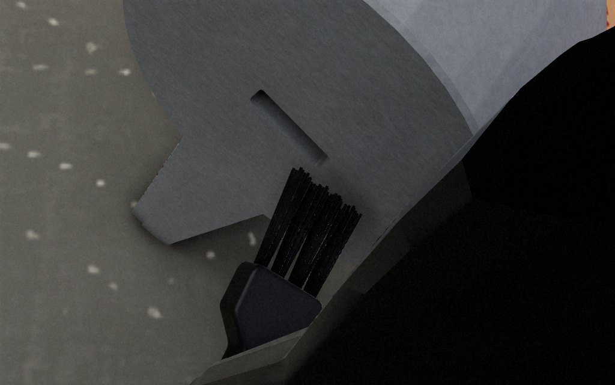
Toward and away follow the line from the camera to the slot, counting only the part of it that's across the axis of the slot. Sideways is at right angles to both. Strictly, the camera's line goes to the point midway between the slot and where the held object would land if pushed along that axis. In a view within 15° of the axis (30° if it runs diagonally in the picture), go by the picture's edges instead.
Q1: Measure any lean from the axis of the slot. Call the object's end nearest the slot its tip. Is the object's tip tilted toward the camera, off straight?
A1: Yes.
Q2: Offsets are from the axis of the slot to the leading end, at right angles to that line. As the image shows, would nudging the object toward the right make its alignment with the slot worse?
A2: Yes
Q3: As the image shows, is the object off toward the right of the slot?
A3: Yes
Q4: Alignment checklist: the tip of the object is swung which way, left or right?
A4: left
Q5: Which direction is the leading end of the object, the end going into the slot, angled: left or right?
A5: left
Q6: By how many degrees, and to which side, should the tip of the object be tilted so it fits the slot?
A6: 13.4° to the right
